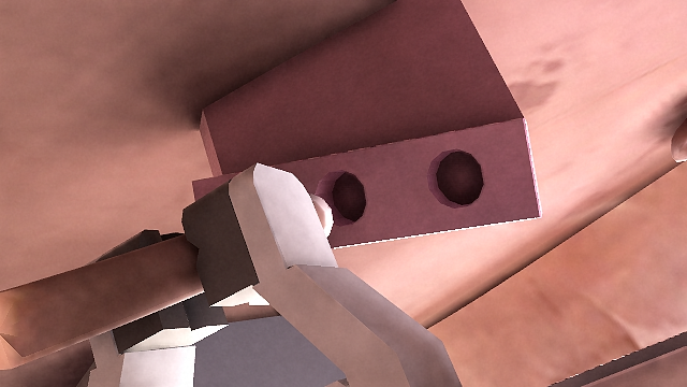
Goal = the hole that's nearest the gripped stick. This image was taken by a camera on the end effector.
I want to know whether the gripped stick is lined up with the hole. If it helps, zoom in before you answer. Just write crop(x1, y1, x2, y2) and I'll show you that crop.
crop(260, 110, 420, 270)
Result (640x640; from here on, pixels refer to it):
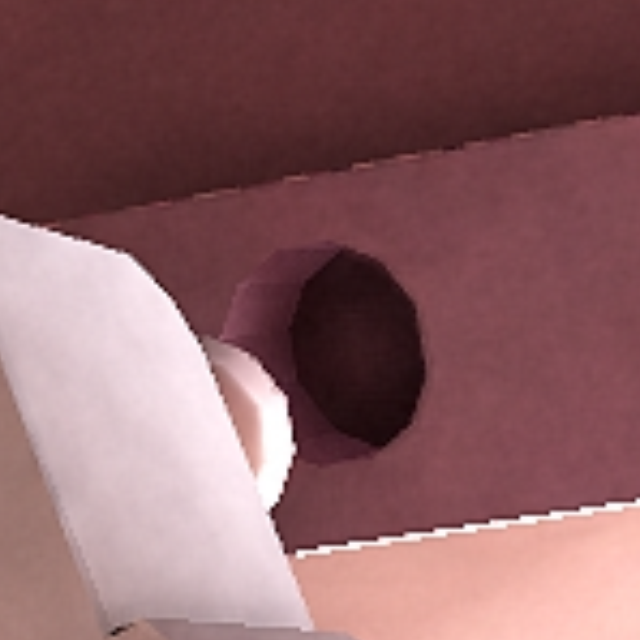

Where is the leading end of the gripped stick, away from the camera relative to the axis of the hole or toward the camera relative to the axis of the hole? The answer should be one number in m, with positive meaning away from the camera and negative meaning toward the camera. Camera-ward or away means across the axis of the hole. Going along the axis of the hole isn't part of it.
0.003

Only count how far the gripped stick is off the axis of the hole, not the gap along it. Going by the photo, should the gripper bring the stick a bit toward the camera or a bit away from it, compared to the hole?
A bit toward the camera, 3 mm.

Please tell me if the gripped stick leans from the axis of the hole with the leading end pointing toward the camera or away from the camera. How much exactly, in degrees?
toward, 3°

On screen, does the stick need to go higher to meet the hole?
Yes

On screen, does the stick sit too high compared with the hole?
No
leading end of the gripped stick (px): (200, 439)
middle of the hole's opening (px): (323, 354)
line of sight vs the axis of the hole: 17°
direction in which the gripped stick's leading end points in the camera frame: [0.34, -0.04, 0.94]
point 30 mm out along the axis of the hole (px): (161, 380)
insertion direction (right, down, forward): [0.29, -0.04, 0.96]

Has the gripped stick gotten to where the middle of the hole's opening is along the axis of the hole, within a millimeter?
no
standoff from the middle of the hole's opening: 0.016 m
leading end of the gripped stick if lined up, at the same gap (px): (243, 367)
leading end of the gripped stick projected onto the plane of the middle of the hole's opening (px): (284, 420)
